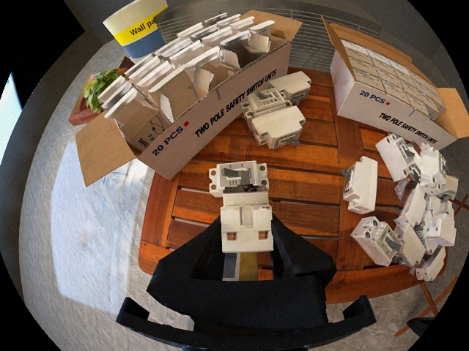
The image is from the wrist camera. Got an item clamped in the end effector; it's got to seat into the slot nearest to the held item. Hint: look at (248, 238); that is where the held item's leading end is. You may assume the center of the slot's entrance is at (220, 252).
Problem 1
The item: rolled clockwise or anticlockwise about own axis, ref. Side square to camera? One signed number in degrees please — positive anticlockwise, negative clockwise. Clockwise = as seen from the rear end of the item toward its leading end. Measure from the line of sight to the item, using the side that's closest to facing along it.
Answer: -1
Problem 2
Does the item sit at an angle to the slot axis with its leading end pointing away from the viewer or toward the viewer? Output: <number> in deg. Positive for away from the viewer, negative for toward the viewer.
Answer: -13
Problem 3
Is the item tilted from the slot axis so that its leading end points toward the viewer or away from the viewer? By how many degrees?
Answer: toward, 13 degrees
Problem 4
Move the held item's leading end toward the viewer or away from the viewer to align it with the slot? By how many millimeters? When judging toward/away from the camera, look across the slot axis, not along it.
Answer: away, 10.8 mm
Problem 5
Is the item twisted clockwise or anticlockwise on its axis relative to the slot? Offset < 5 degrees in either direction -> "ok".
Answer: ok
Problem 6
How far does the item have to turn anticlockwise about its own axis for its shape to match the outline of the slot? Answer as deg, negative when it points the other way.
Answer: -1
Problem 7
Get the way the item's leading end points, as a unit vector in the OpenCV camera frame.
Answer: [0.06, 0.99, -0.11]
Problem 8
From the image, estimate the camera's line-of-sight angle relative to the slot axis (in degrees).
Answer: 58 degrees
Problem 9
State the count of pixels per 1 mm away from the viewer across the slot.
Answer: 0.5
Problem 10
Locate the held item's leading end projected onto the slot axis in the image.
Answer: (218, 235)
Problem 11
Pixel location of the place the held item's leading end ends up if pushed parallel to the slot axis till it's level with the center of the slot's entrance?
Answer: (249, 256)
